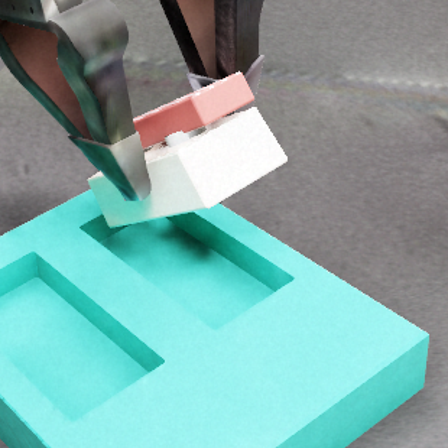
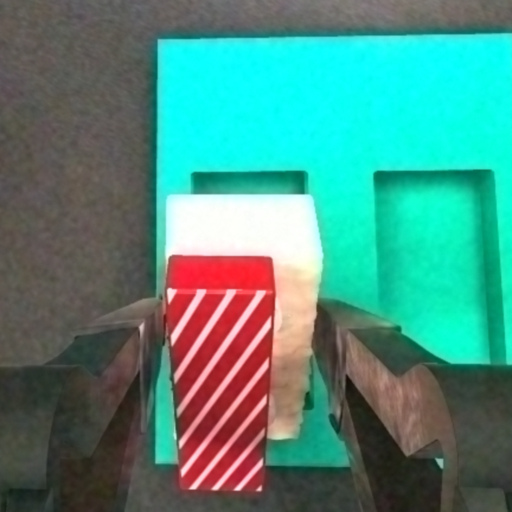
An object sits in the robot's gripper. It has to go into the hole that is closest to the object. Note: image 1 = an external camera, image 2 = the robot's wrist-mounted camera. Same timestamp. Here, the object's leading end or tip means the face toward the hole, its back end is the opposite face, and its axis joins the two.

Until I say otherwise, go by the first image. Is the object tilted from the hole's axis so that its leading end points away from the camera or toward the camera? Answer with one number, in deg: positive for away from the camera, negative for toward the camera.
-30
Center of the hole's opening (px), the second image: [250, 287]
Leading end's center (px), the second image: [237, 291]
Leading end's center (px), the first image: [194, 199]
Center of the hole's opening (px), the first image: [181, 251]
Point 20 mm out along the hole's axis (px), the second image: [251, 301]
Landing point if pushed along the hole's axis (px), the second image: [237, 277]
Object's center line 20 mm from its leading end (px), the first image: [168, 148]
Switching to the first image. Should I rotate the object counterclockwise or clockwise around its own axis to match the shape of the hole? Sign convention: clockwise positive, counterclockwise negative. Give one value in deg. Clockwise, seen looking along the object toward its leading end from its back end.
-2
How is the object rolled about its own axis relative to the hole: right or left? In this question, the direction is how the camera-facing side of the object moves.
Left
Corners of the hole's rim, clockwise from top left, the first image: [77, 226], [153, 185], [296, 278], [214, 331]
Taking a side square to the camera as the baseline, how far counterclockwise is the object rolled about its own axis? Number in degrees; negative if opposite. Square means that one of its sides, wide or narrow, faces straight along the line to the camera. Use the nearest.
+30
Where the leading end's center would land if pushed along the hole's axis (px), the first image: [196, 250]
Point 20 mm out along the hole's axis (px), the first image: [179, 207]
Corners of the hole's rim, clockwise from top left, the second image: [190, 171], [308, 170], [314, 410], [190, 409]
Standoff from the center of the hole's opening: 2.29 cm
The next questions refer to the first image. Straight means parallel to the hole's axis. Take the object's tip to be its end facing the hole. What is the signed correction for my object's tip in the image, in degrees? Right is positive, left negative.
-24°
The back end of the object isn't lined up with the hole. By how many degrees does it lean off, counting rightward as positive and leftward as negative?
-24°
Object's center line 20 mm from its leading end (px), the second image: [238, 354]
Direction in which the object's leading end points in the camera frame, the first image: [0.44, 0.89, -0.08]
